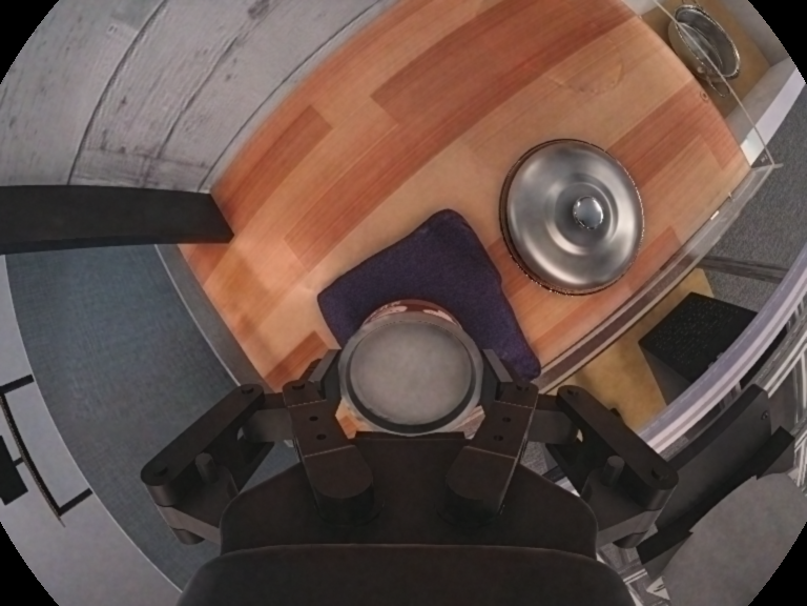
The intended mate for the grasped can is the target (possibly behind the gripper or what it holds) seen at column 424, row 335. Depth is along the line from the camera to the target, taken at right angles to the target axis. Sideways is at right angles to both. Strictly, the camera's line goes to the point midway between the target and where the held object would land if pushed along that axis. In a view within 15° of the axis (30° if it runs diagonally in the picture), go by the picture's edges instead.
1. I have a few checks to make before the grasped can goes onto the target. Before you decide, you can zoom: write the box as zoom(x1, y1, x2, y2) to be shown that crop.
zoom(220, 120, 610, 510)
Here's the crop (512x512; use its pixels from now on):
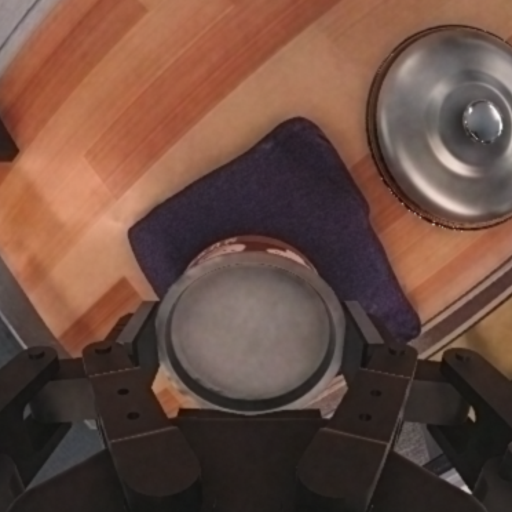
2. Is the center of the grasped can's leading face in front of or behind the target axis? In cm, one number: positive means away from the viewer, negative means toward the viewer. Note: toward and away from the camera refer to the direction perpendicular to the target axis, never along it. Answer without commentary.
0.97
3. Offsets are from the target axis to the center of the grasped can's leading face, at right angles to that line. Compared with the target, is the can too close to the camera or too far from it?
Too far
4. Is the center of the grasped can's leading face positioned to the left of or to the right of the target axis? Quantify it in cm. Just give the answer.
left, 0.09 cm
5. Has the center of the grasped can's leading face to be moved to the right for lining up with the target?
yes
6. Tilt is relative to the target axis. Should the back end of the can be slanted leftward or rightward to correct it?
It should be slanted leftward.
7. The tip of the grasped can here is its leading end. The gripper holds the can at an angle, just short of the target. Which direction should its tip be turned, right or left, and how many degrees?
Right, 12 degrees
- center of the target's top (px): (267, 282)
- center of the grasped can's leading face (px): (250, 307)
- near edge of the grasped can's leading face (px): (286, 243)
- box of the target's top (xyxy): [115, 107, 426, 418]
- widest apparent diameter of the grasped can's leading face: 148 px
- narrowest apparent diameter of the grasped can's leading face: 134 px
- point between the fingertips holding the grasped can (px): (250, 327)
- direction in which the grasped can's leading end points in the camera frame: [0.03, -0.27, 0.96]
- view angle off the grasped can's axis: 25 deg
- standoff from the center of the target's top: 0.99 cm
